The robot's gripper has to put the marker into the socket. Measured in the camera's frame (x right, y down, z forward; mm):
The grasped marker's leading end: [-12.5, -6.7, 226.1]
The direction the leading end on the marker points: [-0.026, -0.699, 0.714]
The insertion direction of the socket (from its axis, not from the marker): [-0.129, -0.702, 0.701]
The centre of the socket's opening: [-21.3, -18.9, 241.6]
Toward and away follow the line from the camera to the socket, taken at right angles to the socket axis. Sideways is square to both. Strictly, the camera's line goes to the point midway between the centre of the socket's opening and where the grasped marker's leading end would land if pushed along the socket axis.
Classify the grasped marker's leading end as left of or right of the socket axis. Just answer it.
Right

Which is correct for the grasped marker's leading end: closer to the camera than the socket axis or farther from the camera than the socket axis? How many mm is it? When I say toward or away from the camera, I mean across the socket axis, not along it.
2.1 mm closer

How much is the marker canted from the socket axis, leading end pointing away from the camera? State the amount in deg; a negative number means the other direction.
0.8
